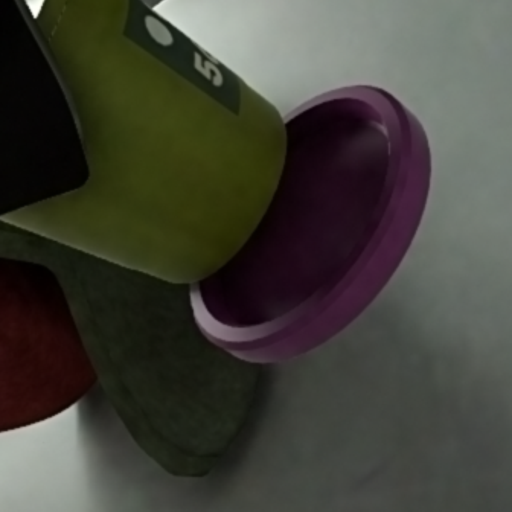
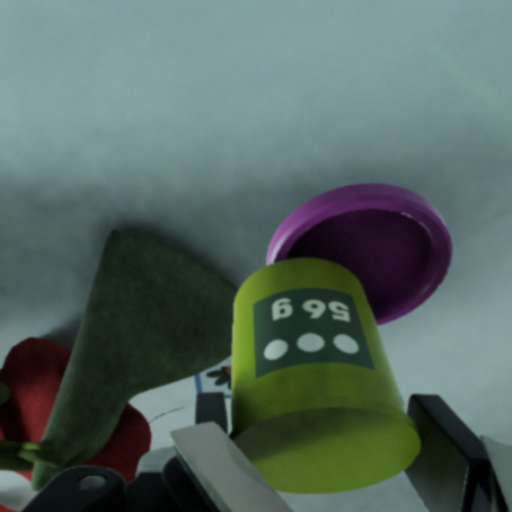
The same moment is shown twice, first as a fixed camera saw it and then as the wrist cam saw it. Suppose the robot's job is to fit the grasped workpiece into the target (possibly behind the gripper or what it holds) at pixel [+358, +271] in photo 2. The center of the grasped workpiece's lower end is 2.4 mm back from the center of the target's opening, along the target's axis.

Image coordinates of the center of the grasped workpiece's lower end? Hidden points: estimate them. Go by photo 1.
(221,192)
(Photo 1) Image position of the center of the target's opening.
(287,206)
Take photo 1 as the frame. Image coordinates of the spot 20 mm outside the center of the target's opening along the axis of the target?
(197,142)
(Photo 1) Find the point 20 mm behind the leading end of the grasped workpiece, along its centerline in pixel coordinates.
(132,140)
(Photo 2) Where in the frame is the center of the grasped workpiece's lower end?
(297,300)
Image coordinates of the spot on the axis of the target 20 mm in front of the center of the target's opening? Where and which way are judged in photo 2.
(368,325)
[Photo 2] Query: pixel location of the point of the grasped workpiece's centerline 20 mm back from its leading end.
(303,357)
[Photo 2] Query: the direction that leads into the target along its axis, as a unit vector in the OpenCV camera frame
[0.03, -0.78, 0.63]
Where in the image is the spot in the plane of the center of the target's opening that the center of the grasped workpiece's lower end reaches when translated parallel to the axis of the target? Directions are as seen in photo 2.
(297,295)
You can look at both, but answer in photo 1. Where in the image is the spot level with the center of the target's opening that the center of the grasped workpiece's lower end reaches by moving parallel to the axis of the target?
(230,199)
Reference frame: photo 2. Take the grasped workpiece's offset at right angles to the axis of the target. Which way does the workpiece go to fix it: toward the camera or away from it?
Toward the camera, 5 mm.
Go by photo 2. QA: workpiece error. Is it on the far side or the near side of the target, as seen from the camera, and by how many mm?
Far side, 5 mm
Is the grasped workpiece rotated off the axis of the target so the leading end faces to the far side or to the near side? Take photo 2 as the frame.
Near side
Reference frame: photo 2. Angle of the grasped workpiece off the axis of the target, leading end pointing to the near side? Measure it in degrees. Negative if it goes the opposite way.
4
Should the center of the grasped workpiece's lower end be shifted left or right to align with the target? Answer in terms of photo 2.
Right
